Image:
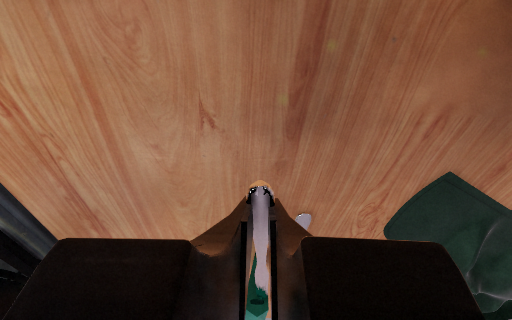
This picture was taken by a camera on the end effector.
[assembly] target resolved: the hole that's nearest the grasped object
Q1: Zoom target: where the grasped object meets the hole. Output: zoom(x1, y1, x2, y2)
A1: zoom(230, 220, 330, 320)
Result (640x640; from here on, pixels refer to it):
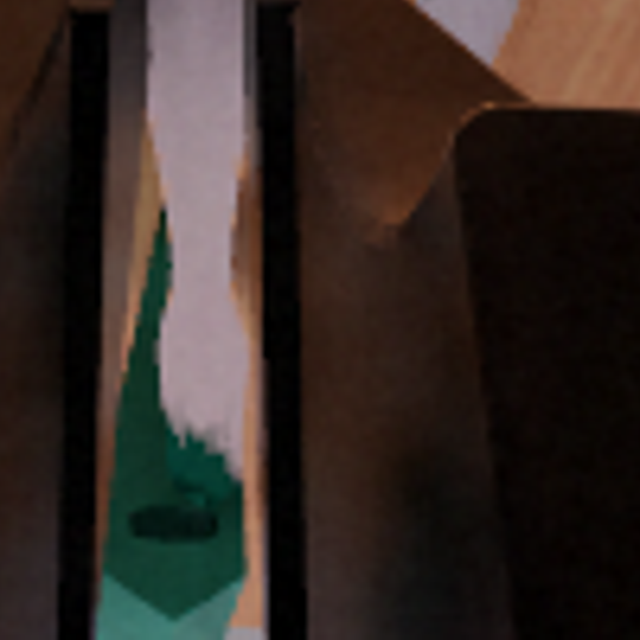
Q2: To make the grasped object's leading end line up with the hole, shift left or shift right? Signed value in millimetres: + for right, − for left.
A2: -4.2
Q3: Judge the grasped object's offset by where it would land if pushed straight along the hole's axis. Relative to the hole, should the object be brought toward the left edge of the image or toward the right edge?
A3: It should be brought toward the left edge.
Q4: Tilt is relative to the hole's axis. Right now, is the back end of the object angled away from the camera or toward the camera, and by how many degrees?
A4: Toward the camera, 3.5 degrees
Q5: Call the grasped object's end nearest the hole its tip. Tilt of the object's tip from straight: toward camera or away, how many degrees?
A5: Away, 3.5°
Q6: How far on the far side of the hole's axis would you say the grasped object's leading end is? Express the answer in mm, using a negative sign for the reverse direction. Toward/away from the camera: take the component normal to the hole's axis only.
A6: 3.4
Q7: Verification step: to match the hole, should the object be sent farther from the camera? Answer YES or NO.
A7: NO
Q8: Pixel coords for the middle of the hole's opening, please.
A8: (173, 524)
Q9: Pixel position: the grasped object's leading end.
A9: (205, 504)
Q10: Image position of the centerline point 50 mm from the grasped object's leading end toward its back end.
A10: (205, 400)
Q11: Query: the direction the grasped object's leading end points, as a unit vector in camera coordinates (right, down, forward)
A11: [0.02, 0.70, 0.71]
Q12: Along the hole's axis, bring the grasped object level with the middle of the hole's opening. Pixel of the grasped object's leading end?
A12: (203, 511)
